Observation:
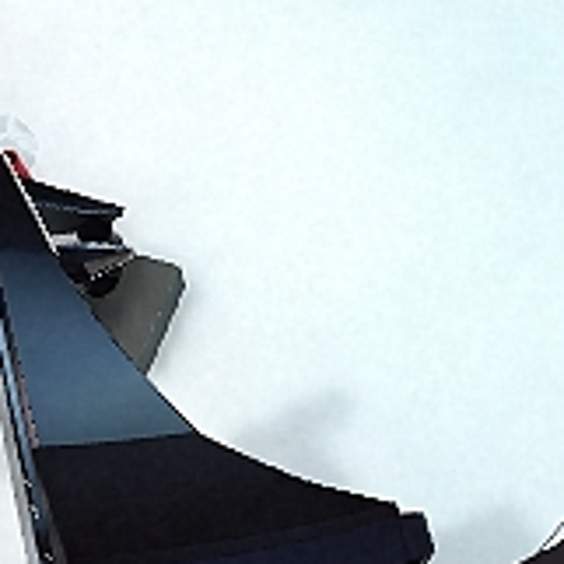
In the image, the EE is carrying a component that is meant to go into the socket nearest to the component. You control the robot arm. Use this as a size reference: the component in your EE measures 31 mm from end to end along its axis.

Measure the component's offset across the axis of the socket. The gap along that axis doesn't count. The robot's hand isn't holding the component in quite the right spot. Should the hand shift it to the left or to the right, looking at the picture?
It should shift it to the left.

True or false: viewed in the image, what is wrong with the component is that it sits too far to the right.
True

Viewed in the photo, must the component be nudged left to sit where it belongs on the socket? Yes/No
Yes
